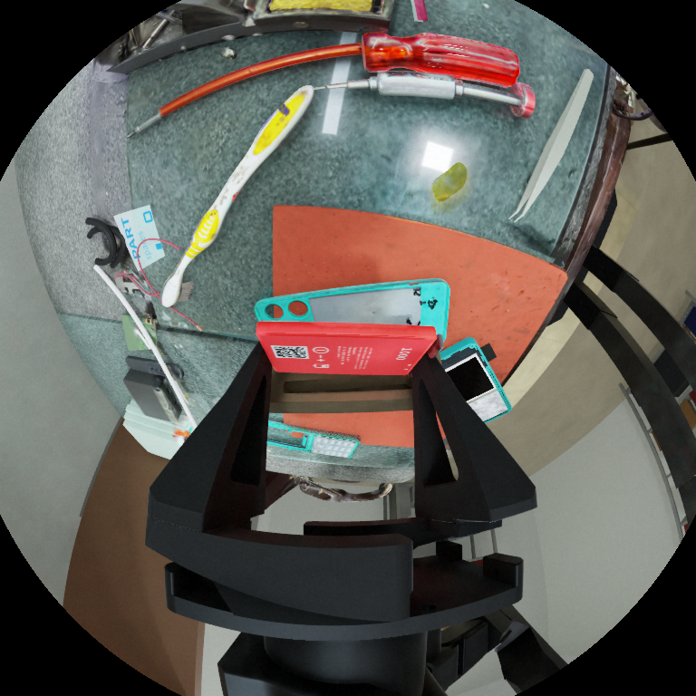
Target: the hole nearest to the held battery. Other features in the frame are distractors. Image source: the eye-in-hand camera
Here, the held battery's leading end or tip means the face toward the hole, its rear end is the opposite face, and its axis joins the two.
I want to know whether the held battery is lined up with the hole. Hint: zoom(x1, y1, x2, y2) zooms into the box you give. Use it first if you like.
zoom(240, 270, 460, 490)
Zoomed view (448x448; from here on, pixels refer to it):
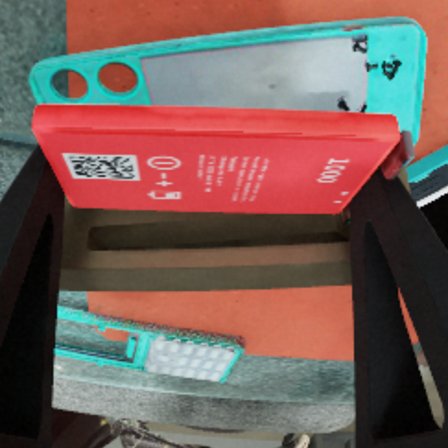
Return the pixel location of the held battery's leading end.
[213, 203]
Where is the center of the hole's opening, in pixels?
[216, 230]
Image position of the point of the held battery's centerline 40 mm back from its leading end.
[225, 126]
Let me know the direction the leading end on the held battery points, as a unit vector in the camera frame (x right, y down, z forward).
[-0.07, 0.42, 0.91]
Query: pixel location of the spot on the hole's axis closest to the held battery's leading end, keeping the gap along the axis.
[210, 214]
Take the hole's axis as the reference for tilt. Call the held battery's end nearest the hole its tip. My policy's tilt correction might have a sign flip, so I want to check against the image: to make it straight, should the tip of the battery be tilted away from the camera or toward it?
The tip should be tilted toward the camera.
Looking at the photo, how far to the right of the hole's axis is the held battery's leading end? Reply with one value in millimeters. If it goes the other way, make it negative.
+2
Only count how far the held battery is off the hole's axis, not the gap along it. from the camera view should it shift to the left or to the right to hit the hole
to the left
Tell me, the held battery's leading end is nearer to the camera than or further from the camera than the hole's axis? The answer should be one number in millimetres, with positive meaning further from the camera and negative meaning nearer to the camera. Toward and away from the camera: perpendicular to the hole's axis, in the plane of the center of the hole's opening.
+2
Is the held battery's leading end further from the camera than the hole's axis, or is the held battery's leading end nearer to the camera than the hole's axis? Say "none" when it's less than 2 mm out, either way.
further
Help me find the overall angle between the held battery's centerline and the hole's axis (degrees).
15.2 degrees
